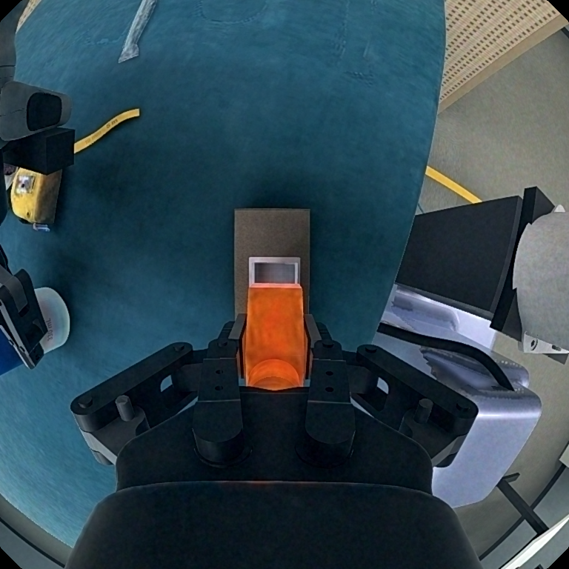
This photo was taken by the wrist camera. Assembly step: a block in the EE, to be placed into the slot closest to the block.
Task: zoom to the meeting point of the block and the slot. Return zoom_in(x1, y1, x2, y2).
zoom_in(120, 190, 350, 420)
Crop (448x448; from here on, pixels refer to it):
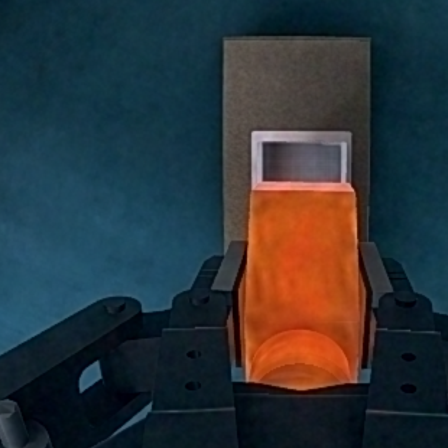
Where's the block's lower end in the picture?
x=302, y=274
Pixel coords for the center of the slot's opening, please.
x=301, y=231
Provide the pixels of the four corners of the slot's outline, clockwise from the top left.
x=256, y=141, x=346, y=142, x=343, y=314, x=259, y=314
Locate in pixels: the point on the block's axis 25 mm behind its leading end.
x=302, y=300
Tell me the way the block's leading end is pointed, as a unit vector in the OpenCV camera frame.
[-0.03, -0.12, 0.99]
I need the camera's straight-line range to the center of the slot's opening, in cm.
18.1 cm
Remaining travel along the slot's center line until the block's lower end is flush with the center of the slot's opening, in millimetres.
Can't tell exactly when looking along the axis: probably 0 to 15 mm. A side view would help.
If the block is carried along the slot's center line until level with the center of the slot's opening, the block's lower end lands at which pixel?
x=302, y=263
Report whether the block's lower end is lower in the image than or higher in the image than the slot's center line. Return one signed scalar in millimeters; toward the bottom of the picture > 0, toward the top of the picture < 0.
+11.8
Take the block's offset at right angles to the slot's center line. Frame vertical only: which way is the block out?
Toward the bottom
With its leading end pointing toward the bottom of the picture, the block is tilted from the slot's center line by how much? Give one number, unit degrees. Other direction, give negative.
0
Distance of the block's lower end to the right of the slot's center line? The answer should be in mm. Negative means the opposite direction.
+0.3
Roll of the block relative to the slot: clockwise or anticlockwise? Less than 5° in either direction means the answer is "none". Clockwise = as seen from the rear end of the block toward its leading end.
none
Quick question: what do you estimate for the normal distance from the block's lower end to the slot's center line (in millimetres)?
11.8
